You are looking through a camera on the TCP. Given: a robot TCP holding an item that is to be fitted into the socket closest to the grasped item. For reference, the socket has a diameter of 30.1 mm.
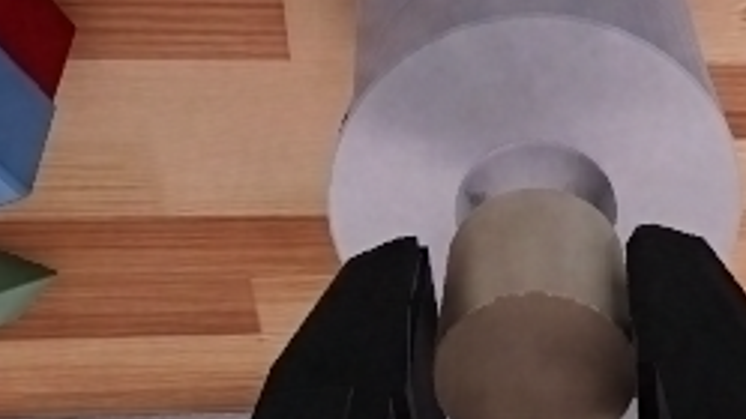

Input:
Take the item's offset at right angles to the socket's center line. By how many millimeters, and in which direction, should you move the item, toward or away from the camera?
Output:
8.0 mm away from the camera
